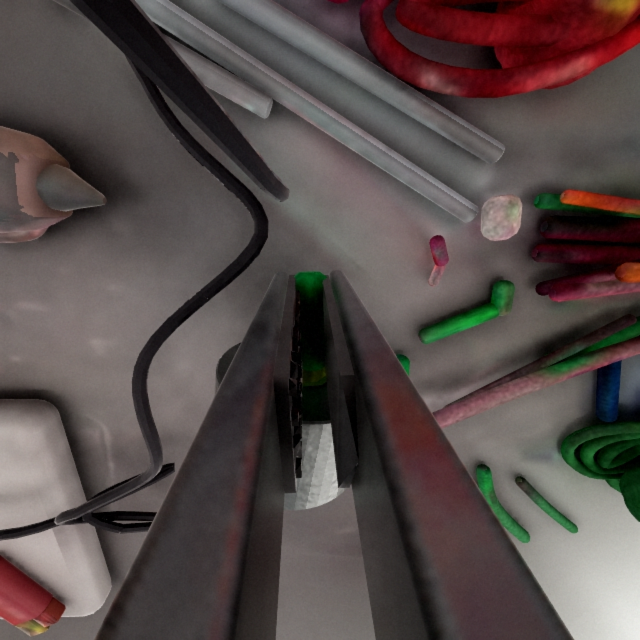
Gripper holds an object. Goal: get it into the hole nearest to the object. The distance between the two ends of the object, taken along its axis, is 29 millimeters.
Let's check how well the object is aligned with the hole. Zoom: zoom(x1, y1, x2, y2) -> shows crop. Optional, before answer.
zoom(200, 220, 420, 440)
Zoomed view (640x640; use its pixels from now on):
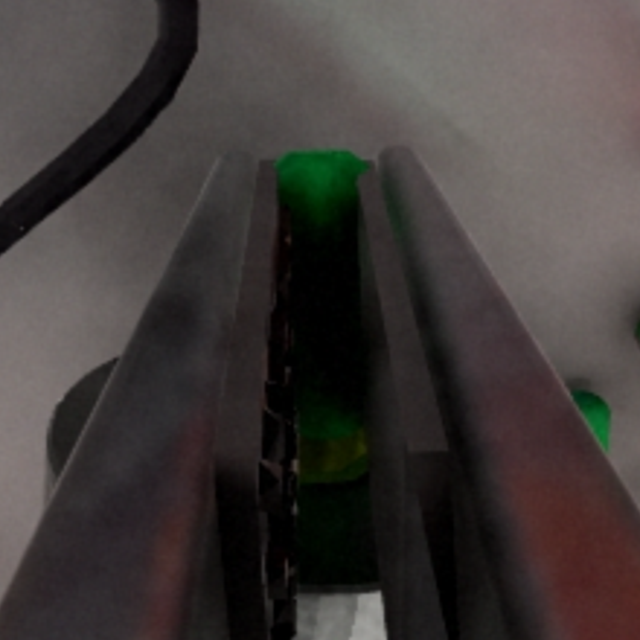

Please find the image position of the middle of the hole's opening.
[291, 430]

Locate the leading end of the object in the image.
[327, 428]

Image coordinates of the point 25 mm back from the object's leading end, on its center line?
[319, 188]

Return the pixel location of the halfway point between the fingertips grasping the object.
[322, 269]

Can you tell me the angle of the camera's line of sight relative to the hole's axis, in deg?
60°

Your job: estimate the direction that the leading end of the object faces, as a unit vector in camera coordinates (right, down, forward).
[0.03, 0.98, 0.21]

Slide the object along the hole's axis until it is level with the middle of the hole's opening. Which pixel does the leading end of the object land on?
[323, 450]

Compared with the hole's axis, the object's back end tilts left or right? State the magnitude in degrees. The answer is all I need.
Left, 11°

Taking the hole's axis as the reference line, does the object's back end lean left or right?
Left

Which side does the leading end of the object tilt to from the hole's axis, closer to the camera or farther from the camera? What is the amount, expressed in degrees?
Closer, 7°

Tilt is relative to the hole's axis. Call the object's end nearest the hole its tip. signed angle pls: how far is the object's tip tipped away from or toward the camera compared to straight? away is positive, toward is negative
-7°

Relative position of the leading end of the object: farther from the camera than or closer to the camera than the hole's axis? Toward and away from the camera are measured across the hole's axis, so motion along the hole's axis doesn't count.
Closer

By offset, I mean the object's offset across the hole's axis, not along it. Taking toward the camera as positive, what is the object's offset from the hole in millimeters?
3 mm
